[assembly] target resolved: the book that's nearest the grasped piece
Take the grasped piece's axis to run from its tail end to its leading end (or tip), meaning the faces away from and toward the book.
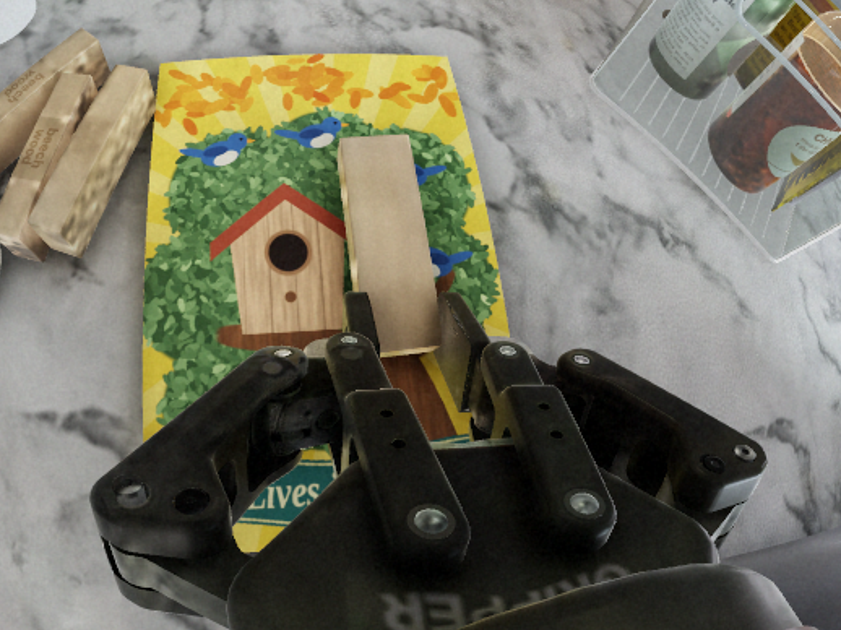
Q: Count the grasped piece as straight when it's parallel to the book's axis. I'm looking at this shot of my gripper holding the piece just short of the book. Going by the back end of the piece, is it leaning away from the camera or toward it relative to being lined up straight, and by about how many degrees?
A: Toward the camera, 3.6°
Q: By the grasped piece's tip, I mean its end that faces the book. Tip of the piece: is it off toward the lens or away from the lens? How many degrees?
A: Away from the lens, 3.6°
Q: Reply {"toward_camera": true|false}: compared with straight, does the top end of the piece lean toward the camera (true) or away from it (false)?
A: {"toward_camera": true}
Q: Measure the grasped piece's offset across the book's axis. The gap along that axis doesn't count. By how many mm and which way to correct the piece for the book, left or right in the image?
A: 18 mm left
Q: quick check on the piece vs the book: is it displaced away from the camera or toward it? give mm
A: away from the camera, 8 mm
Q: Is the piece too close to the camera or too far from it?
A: Too far
